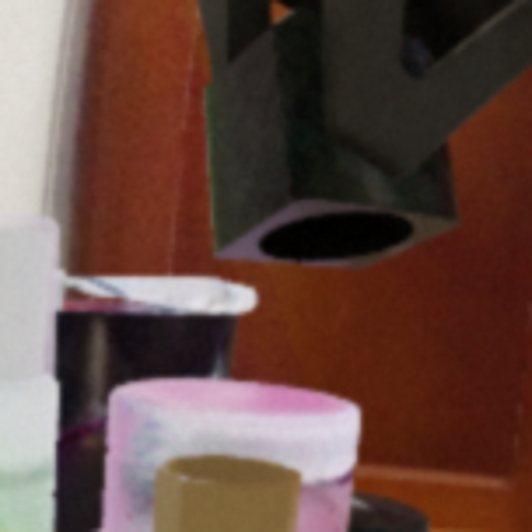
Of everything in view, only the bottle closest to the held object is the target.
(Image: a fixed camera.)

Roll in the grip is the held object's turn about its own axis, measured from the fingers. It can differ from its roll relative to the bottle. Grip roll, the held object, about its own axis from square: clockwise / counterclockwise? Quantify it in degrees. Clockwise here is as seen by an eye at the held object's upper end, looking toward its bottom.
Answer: 1° clockwise
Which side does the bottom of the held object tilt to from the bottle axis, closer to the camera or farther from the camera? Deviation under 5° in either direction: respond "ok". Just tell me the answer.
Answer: Closer
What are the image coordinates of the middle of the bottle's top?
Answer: [229, 469]
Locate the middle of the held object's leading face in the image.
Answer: [336, 238]
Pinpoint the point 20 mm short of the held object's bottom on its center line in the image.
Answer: [324, 127]
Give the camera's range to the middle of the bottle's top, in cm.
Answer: 14.1 cm
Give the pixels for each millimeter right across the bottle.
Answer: 6.3
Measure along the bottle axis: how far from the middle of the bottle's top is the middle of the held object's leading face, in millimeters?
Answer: 38.3 mm
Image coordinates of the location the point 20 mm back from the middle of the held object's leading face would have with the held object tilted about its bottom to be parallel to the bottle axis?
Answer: [352, 118]
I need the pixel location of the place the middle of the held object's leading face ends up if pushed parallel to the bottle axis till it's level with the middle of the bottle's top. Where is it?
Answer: [308, 468]
